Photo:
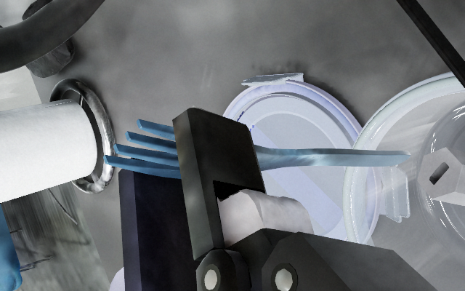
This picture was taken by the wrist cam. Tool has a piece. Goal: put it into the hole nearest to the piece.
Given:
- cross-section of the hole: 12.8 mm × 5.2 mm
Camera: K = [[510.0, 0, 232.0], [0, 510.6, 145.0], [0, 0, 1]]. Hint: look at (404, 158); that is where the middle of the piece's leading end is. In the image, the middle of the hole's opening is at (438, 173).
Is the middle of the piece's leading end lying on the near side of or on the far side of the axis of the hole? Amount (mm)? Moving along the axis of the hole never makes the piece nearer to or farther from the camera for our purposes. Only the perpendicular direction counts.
Near side, 1.2 mm
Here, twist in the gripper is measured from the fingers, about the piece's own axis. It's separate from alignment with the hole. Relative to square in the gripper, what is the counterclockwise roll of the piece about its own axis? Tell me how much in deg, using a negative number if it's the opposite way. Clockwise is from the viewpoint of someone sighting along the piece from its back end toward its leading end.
3
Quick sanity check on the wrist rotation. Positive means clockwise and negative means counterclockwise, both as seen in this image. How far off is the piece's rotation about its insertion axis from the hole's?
16°
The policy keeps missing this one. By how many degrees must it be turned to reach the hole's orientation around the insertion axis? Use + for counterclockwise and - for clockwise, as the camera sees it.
16°
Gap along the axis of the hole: 28.5 mm
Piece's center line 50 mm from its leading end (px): (355, 156)
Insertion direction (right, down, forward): [0.85, 0.18, 0.50]
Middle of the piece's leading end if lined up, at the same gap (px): (401, 163)
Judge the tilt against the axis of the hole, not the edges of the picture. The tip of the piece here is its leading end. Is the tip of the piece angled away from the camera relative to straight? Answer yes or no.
yes
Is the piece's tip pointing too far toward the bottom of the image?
No
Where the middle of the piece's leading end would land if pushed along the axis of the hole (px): (442, 167)
